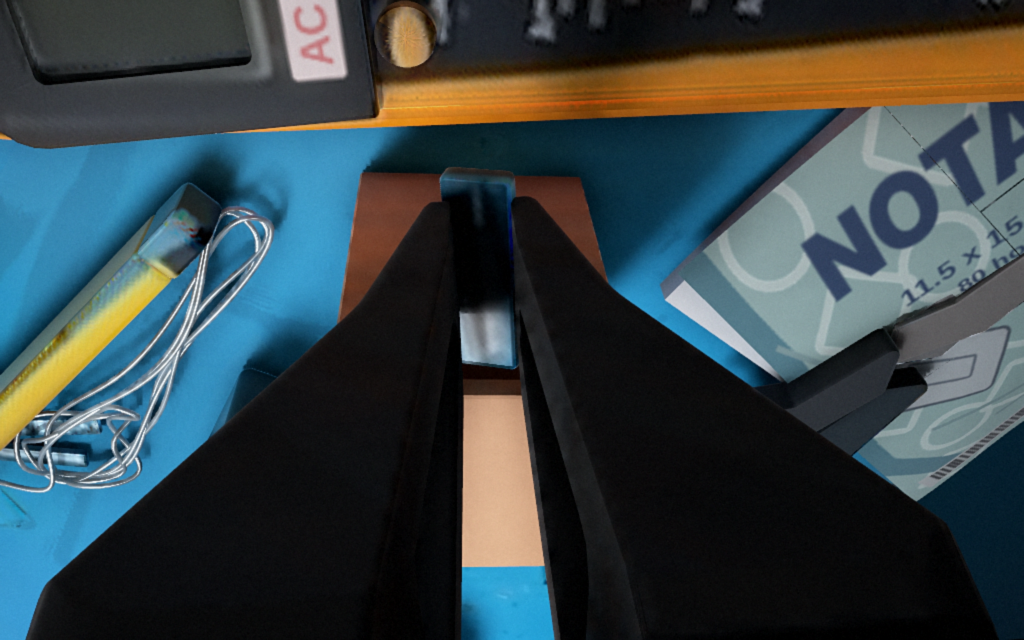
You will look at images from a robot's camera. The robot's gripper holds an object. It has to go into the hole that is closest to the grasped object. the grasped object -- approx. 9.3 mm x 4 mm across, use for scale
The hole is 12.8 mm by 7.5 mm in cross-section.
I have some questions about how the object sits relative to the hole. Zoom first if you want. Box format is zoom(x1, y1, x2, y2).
zoom(310, 60, 660, 410)
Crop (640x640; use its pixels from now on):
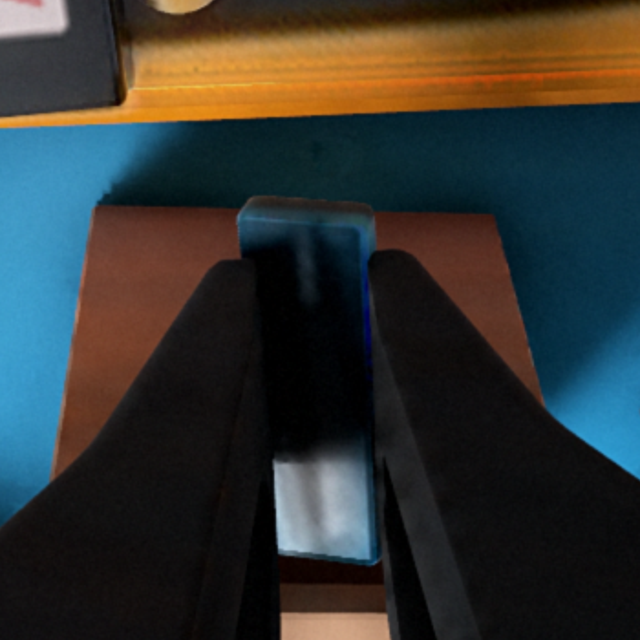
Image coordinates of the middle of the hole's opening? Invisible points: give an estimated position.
(331, 554)
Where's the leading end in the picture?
(328, 549)
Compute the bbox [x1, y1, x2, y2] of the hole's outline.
[251, 526, 413, 584]
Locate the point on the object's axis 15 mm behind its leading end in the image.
(317, 384)
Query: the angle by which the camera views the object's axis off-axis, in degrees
53
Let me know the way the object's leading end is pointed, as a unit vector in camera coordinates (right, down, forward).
[0.04, 0.82, 0.57]
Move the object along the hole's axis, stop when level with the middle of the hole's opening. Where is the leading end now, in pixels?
(326, 578)
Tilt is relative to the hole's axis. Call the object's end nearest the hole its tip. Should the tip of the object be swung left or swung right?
It should be swung left.
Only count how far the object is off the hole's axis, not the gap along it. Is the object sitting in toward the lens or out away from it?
in
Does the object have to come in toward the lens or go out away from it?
out
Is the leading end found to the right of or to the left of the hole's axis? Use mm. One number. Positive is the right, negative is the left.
-0.3
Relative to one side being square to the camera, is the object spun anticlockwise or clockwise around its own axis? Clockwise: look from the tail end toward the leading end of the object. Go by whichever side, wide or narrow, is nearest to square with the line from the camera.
clockwise
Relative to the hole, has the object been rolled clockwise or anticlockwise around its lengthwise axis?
clockwise
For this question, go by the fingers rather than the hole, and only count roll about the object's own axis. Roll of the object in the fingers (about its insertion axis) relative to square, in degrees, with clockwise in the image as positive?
18°
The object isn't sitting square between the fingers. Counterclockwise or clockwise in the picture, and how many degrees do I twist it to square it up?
Counterclockwise, 18°
